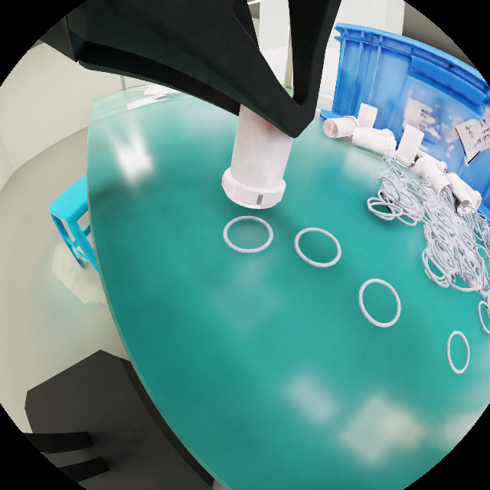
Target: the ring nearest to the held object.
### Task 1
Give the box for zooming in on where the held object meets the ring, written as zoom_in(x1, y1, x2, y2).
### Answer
zoom_in(150, 90, 360, 300)
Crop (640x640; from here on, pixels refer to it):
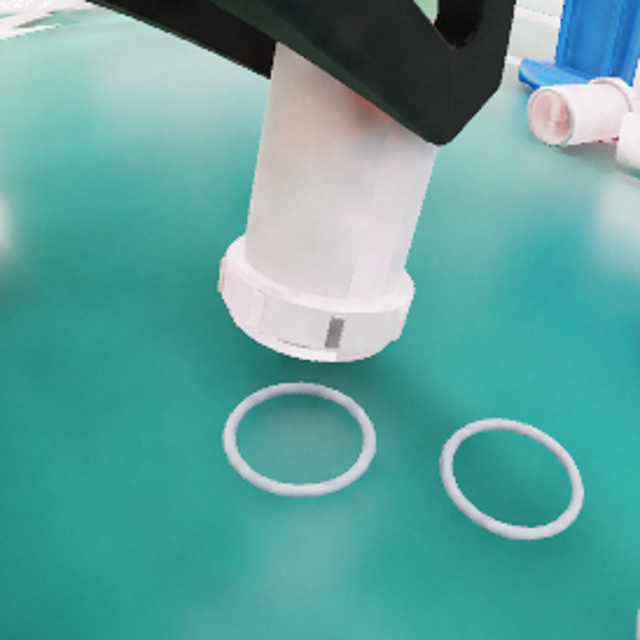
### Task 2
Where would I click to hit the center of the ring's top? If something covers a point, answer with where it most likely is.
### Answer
(300, 432)
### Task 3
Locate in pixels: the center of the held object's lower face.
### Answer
(310, 319)
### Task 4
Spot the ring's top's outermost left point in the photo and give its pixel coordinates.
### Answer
(223, 428)
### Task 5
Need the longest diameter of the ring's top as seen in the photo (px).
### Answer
153
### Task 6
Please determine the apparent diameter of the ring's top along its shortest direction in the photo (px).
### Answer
111
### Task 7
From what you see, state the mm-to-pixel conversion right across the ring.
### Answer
6.4
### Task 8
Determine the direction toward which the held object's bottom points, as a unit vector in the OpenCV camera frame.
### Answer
[-0.17, 0.72, 0.68]
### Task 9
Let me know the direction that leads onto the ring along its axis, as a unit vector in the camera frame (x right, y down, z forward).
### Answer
[-0.02, 0.64, 0.77]
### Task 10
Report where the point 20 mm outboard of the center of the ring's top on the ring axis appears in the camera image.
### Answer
(304, 330)
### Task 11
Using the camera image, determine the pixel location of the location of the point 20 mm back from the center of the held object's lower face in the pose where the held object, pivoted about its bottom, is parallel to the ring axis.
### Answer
(315, 209)
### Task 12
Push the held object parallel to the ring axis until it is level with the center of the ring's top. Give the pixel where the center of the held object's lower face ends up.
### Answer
(307, 367)
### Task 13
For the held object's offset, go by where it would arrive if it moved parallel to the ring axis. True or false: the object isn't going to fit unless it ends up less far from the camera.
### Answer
True
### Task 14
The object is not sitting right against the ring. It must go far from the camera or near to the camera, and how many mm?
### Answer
Near to the camera, by 15.7 mm.
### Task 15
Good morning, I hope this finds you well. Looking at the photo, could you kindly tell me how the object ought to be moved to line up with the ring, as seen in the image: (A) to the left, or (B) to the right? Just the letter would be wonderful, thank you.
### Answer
A
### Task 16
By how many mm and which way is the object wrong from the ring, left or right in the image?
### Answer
0.7 mm right
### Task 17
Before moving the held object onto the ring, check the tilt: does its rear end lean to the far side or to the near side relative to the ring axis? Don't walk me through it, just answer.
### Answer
far side
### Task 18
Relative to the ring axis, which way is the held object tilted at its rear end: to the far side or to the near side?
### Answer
far side
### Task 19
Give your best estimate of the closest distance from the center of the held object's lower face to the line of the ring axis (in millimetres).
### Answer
15.7
